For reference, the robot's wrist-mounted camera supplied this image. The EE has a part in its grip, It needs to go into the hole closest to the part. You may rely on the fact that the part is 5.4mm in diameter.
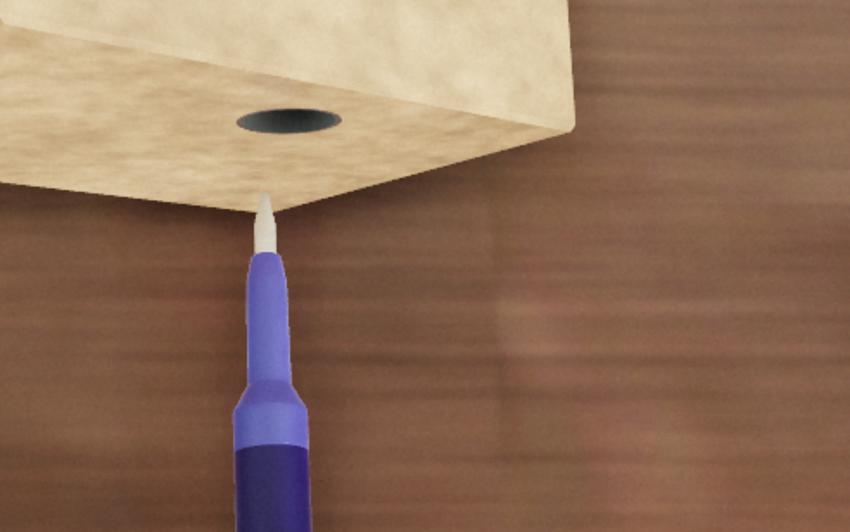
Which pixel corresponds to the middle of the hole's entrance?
(289, 121)

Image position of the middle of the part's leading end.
(264, 194)

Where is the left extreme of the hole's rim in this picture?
(241, 122)

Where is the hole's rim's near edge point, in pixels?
(289, 109)

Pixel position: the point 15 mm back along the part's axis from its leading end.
(269, 385)

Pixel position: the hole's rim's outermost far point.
(289, 132)

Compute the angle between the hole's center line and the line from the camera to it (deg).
76 degrees

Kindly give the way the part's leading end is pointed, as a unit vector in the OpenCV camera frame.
[-0.05, -0.93, 0.38]

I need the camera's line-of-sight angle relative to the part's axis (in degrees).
68 degrees

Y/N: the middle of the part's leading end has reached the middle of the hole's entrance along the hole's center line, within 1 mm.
No

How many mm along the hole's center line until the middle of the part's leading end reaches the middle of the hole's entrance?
5.0 mm

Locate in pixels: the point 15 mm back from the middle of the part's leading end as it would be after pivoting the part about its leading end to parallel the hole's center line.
(269, 392)

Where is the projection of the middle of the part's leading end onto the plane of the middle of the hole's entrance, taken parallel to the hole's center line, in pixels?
(262, 130)

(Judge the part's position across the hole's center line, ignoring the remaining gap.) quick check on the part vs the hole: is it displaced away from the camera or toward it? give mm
away from the camera, 2.7 mm

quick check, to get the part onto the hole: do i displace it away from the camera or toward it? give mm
toward the camera, 2.7 mm

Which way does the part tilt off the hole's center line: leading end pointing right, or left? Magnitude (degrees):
0 degrees

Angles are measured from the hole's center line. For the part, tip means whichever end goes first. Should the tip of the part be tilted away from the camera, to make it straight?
No
